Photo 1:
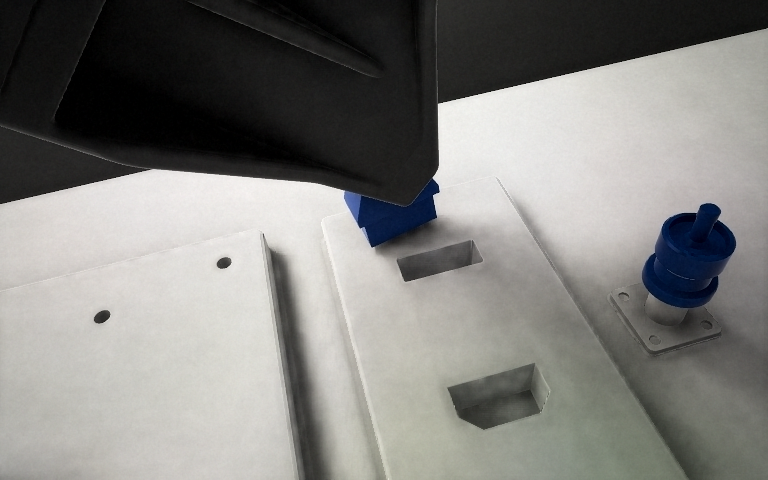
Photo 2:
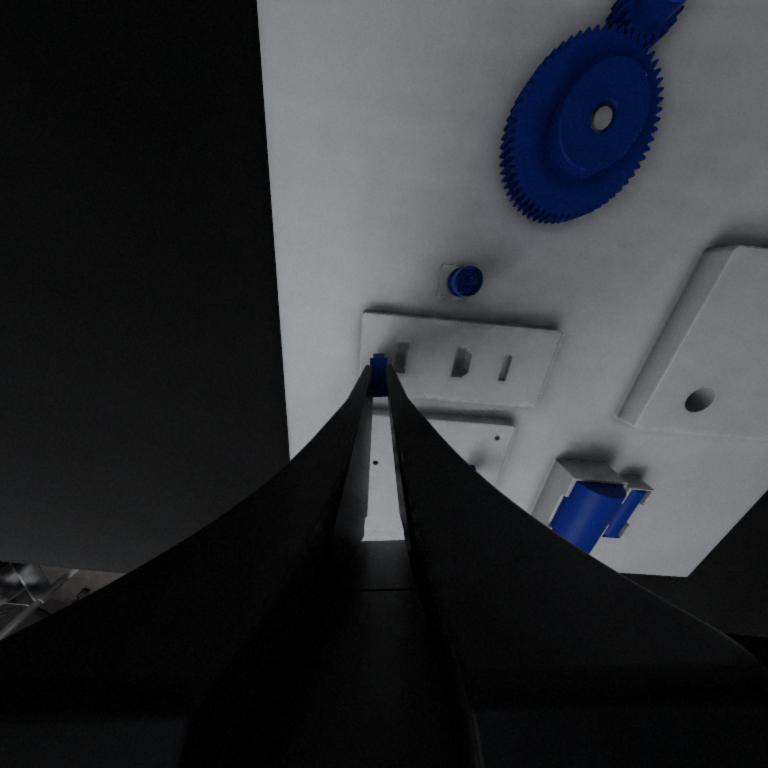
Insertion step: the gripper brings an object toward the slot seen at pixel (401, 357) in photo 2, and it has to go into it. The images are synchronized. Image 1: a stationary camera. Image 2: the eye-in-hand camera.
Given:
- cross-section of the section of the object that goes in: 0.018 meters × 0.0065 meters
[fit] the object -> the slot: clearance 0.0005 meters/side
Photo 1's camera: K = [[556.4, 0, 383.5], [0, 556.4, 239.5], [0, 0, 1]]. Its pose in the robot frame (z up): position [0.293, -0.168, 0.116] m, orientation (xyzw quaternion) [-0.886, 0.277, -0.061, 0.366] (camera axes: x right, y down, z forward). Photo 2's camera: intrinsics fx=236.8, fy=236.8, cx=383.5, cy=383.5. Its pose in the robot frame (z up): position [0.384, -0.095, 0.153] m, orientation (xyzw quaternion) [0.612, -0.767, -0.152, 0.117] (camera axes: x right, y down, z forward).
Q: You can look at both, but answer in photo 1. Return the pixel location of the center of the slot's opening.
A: x=439, y=260

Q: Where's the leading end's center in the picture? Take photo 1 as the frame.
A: x=399, y=224

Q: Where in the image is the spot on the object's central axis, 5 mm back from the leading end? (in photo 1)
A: x=395, y=210

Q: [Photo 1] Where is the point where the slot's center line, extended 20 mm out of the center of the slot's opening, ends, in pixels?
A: x=437, y=198

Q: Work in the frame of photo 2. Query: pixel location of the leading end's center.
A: x=379, y=367

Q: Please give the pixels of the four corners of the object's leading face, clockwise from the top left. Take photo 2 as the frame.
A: x=373, y=353, x=384, y=353, x=385, y=380, x=375, y=380

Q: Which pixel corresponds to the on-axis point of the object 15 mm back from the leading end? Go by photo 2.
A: x=379, y=378

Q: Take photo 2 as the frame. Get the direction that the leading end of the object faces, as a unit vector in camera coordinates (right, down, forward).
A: [-0.01, -0.48, 0.87]

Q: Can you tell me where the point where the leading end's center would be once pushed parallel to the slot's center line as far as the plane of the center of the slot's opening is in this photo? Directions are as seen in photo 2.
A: x=379, y=366

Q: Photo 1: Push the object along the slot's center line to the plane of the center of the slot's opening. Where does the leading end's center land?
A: x=400, y=231

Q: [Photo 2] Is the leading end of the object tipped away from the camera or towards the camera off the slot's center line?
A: Towards

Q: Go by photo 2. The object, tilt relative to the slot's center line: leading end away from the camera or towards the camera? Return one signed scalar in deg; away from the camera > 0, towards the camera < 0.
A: -6.9

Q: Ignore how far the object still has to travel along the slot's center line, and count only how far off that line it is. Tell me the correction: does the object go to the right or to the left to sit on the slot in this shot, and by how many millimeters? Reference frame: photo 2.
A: To the right, 13.3 millimeters

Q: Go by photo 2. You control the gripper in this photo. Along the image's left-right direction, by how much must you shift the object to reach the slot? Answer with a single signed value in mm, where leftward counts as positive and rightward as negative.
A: -13.3 mm

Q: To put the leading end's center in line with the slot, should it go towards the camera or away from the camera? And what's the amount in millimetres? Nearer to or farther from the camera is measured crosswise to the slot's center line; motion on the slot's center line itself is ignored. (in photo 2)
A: 4.2 mm towards

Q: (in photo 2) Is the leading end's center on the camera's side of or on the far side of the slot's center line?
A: Far side

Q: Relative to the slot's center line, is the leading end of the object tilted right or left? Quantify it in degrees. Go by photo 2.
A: 0.7 degrees left

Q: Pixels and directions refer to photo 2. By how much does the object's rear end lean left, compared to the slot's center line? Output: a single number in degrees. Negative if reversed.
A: -0.7

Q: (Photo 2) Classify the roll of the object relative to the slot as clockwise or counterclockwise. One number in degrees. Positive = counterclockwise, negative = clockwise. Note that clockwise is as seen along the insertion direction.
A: 8.0

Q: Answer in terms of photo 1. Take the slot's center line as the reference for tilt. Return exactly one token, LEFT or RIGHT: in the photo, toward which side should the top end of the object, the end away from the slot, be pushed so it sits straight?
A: RIGHT

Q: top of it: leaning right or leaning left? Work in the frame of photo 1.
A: left

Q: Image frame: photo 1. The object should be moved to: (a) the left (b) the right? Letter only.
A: b

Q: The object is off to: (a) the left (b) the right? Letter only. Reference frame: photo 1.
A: a
